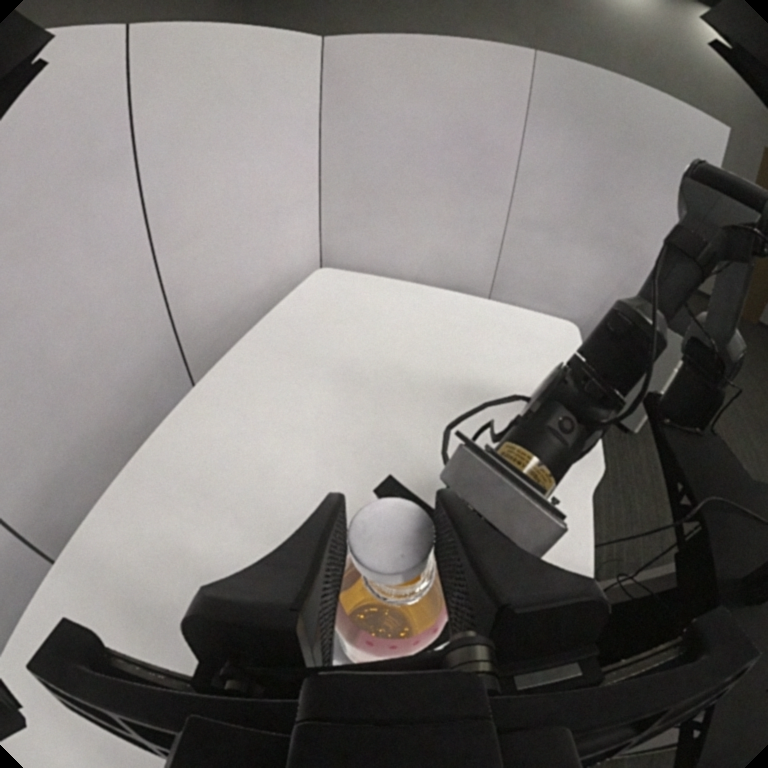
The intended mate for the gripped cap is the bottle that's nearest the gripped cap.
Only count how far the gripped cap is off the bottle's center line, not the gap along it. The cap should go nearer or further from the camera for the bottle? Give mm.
Nearer, 2.1 mm.
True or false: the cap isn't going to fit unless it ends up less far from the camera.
True
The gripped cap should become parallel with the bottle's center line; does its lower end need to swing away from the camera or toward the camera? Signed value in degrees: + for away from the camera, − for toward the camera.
0
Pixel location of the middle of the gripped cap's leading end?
(391, 547)
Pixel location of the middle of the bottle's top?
(400, 559)
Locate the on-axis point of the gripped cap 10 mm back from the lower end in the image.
(391, 536)
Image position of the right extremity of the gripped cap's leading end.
(432, 554)
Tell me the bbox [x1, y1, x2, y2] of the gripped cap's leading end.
[350, 512, 432, 585]
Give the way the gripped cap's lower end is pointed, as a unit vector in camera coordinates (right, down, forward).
[0.04, 0.76, 0.65]
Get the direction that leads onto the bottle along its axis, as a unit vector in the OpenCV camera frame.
[-0.06, 0.74, 0.67]
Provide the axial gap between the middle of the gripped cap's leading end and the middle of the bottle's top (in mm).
4.8 mm
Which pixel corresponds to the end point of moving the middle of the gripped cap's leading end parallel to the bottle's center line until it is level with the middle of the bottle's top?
(390, 552)
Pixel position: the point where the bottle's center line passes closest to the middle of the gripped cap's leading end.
(402, 555)
